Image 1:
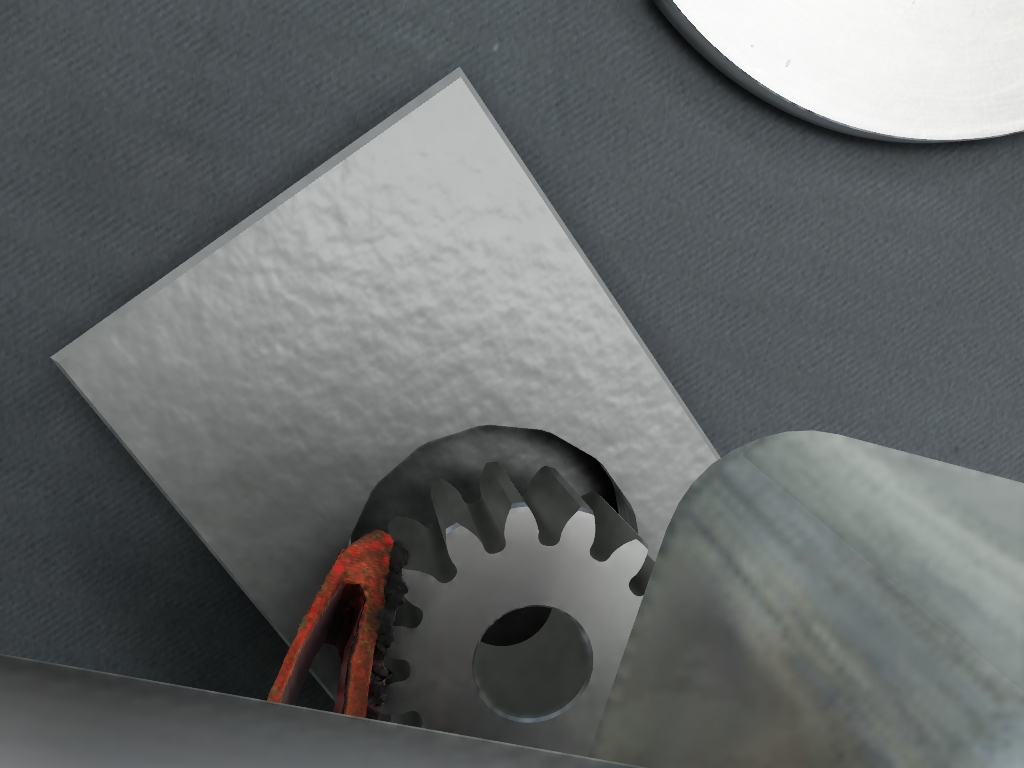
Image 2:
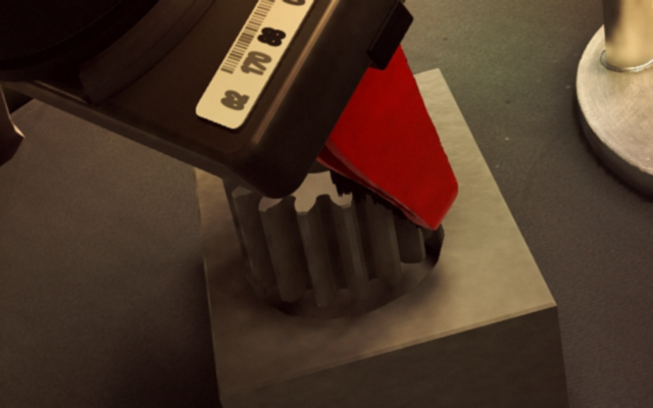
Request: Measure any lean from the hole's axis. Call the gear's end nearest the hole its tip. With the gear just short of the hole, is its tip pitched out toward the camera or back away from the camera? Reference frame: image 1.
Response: Back away from the camera
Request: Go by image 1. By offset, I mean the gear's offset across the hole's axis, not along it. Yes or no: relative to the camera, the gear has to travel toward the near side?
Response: Yes
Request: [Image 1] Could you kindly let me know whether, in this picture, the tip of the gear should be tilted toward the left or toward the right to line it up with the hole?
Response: The tip should be tilted toward the right.
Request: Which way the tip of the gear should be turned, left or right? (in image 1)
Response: It should be turned to the right.
